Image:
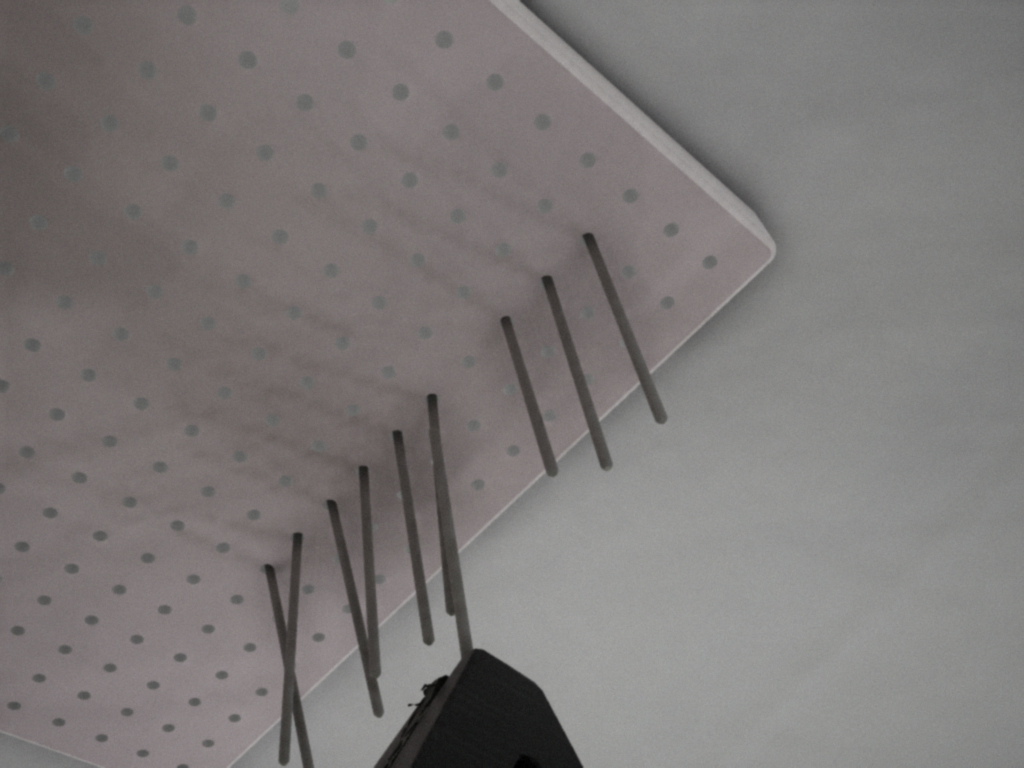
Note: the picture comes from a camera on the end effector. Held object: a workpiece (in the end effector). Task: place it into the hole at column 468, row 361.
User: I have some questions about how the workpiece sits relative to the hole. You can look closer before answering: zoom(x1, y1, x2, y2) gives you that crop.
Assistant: zoom(300, 300, 560, 560)
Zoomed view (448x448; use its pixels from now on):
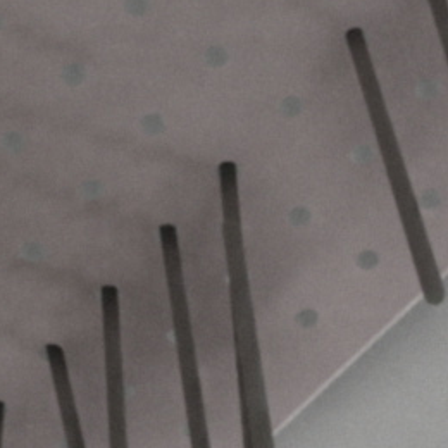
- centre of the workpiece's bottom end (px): x=230, y=221
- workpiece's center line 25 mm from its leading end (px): x=261, y=429
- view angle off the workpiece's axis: 43 degrees
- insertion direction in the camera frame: [-0.14, -0.59, 0.79]
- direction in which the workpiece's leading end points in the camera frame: [-0.15, -0.65, 0.75]
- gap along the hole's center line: 18.5 mm
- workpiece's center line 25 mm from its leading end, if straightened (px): x=257, y=413
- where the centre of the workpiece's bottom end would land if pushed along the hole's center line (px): x=213, y=104
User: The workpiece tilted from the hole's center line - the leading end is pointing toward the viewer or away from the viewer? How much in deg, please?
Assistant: toward, 4 degrees
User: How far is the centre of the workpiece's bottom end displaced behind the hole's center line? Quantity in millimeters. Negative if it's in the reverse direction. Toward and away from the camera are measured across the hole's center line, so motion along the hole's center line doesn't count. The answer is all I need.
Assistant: -1.8
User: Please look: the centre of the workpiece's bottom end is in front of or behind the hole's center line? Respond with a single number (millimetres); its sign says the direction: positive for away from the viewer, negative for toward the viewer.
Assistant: -1.8
